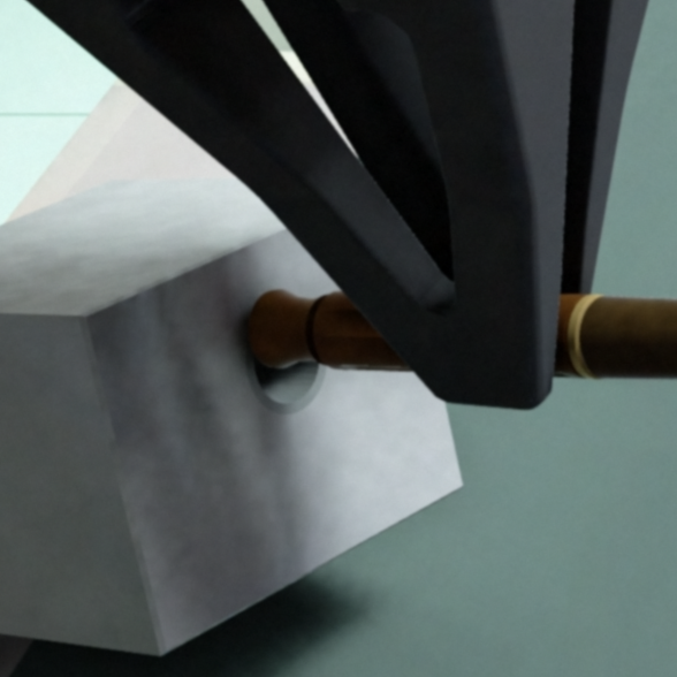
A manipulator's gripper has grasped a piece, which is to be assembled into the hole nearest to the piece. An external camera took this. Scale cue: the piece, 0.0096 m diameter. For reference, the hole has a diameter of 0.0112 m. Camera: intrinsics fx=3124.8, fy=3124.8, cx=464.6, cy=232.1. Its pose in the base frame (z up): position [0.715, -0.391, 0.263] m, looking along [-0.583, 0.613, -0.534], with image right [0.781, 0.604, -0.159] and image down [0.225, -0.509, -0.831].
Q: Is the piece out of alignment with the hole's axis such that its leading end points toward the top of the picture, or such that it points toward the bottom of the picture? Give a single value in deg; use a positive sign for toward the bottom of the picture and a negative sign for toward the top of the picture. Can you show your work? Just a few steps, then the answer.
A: Leading end at (271, 328)
50 mm back along its center line: (612, 337)
If it were straight, that would be at (586, 339)
The difference has a component of 3.0 px toward the top of the picture
At about 9.02 px/mm, that's 3.0 / 9.02 = 0.3 mm
Its rear end leans asin(0.3 / 50) = 0° that way
=> 0

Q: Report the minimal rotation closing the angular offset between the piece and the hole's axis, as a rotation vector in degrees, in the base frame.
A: [1, -3, -5]

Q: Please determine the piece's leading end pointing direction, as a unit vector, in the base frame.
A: [-0.97, -0.11, -0.19]

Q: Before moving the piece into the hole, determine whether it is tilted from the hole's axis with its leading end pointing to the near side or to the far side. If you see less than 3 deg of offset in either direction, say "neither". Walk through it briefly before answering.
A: If it were straight, the piece would be seen about 44° from end-on
It's seen about 49° from end-on
Its rear end leans 49 - 44 = 5° to the far side, so its leading end points to the near side
=> near side

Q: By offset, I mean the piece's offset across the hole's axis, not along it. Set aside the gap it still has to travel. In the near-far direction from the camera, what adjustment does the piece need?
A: Move it farther from the camera.

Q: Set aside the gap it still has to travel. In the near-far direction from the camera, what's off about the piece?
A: It's too near the camera.

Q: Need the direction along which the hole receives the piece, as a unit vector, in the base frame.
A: [-0.97, -0.03, -0.24]

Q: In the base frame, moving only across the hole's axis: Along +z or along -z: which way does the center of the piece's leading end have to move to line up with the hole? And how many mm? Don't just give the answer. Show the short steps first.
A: Move toward the bottom of the picture ≈ 3.5 mm, along [0.22, -0.55, -0.80]
Move to the far side ≈ 4.2 mm, along [0.11, 0.83, -0.54]
z: 3.5 × -0.8 + 4.2 × -0.54 = -5.1 mm
=> -z, 5.1 mm
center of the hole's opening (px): (287, 357)
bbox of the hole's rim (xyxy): [254, 312, 319, 403]
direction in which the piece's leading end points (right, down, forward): [-0.80, 0.00, 0.60]
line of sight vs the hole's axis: 44 deg
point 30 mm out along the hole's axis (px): (468, 365)
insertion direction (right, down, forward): [-0.74, 0.00, 0.68]
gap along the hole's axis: 1.4 mm
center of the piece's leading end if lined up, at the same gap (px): (295, 357)
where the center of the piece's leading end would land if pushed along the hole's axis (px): (263, 328)
